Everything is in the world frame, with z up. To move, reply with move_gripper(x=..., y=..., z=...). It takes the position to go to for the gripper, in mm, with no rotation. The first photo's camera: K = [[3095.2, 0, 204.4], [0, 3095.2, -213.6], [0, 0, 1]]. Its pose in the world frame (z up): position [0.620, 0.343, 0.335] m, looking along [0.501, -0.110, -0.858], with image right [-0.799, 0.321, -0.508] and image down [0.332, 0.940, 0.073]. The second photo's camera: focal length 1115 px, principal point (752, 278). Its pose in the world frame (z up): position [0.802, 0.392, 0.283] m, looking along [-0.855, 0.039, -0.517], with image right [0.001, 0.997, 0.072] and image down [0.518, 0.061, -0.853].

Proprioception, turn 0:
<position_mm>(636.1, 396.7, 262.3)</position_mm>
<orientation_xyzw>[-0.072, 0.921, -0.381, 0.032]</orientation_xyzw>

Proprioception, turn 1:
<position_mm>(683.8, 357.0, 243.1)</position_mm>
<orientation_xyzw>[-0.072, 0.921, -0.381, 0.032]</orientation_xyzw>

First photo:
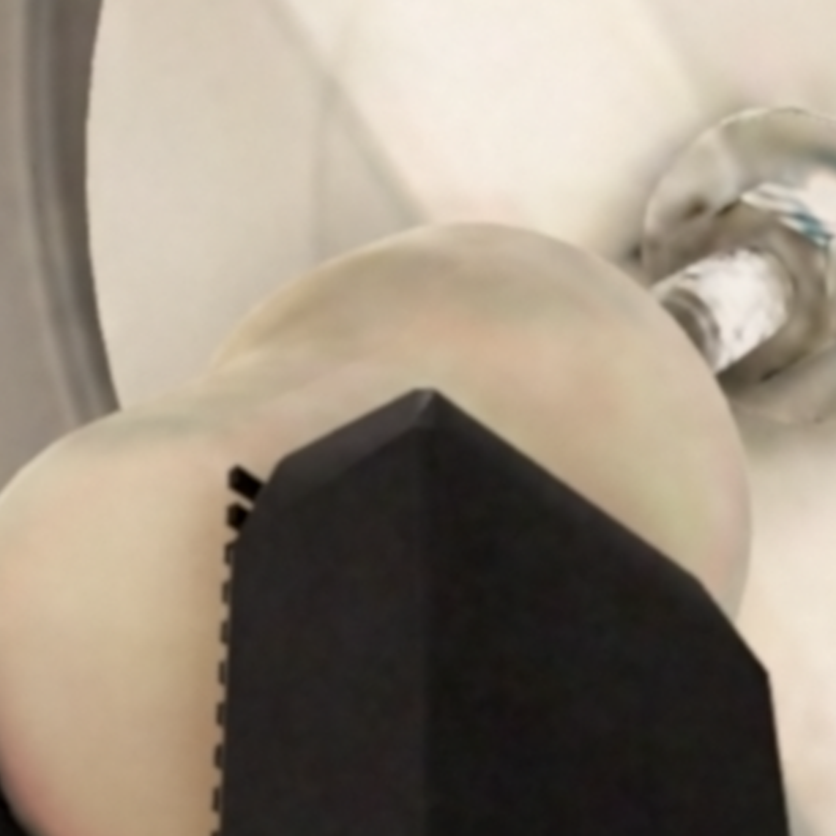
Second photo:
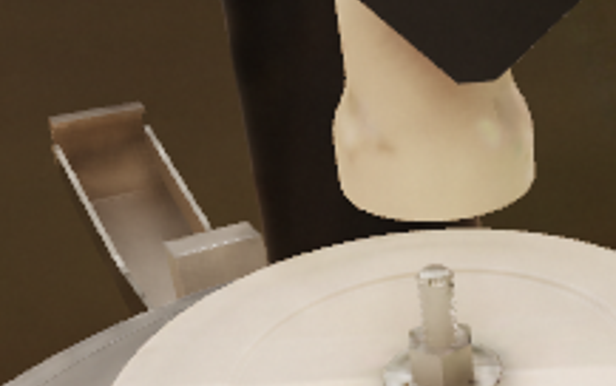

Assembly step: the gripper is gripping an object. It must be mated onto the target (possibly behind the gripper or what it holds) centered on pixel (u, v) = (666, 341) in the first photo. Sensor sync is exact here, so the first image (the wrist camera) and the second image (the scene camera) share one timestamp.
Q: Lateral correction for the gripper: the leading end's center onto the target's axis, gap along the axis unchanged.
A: move_gripper(x=681.4, y=354.8, z=243.1)

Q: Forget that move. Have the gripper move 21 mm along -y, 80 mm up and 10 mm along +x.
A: move_gripper(x=693.8, y=336.0, z=323.1)
